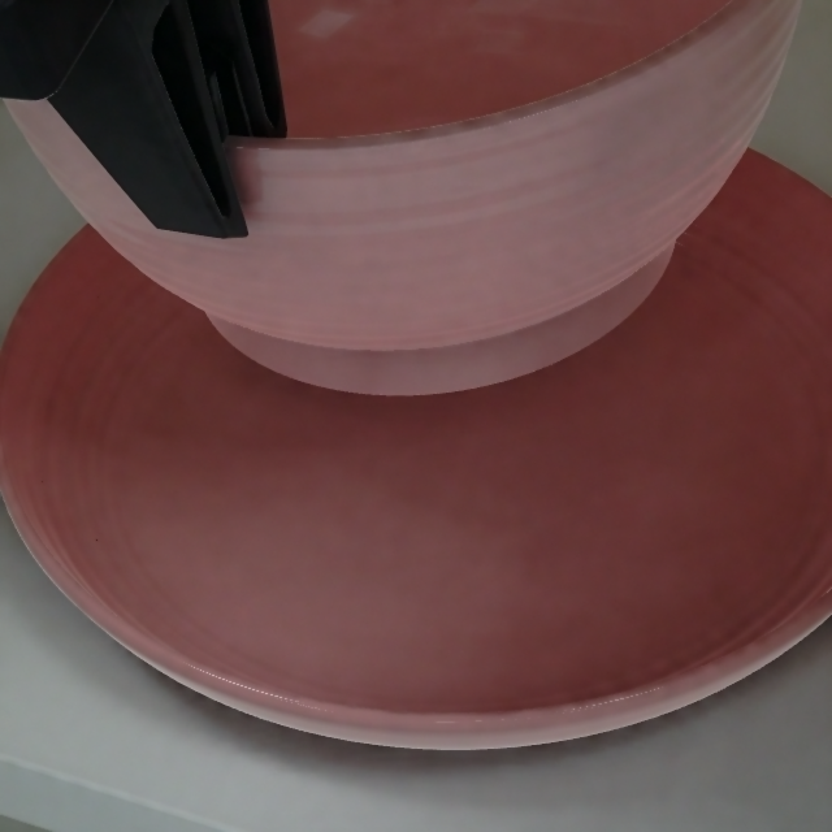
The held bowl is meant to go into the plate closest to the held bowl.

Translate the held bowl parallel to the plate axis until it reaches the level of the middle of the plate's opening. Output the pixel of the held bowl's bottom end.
[435, 265]
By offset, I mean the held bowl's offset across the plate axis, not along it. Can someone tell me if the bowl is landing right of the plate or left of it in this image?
It's landing left of it.
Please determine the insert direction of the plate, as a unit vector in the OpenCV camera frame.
[0.04, 0.74, 0.67]
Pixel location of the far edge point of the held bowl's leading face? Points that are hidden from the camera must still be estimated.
[429, 99]
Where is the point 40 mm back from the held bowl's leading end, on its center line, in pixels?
[407, 60]
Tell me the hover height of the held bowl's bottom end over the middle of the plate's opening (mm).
6.8 mm
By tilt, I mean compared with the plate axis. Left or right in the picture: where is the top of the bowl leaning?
Left
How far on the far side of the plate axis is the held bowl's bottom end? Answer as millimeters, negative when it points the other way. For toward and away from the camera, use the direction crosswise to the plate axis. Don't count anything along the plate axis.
28.8
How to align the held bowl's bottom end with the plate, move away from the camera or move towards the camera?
Towards
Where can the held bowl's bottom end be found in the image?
[434, 237]
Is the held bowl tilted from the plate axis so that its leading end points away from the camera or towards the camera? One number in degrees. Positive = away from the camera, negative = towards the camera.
-0.6
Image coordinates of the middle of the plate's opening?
[462, 364]
